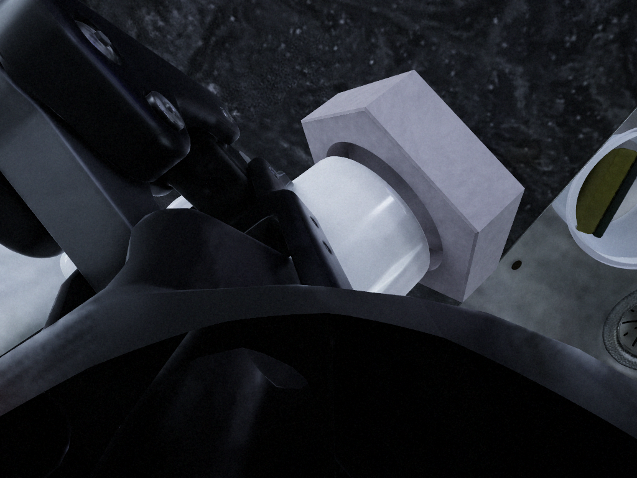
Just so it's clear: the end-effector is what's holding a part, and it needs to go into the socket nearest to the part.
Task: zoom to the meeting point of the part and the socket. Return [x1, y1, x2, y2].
[270, 70, 530, 330]
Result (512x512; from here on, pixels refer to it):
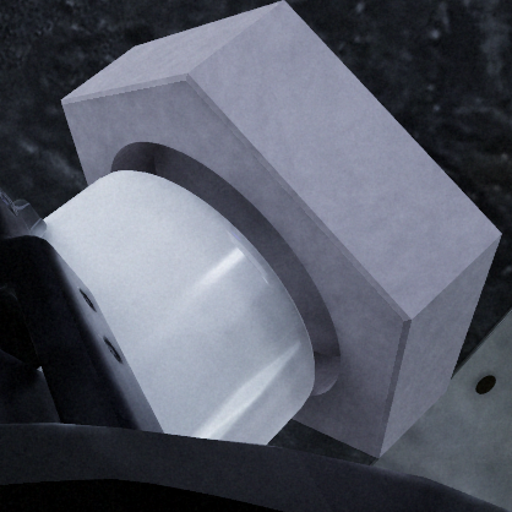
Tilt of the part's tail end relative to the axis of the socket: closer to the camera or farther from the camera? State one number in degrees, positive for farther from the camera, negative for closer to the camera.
-3.4
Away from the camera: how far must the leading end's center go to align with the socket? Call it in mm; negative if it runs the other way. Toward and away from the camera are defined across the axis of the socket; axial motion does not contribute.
-1.7
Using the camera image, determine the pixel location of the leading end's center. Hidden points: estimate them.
[198, 291]
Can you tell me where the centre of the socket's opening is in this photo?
[214, 276]
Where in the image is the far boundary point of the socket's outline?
[175, 309]
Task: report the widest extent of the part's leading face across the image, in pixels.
297 px
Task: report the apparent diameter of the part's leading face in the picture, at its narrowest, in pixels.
126 px
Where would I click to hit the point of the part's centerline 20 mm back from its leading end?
[135, 348]
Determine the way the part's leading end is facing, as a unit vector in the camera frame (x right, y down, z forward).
[0.73, -0.62, 0.28]
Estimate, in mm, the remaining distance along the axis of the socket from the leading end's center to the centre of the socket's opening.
4.5 mm
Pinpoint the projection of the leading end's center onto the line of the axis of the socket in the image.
[199, 288]
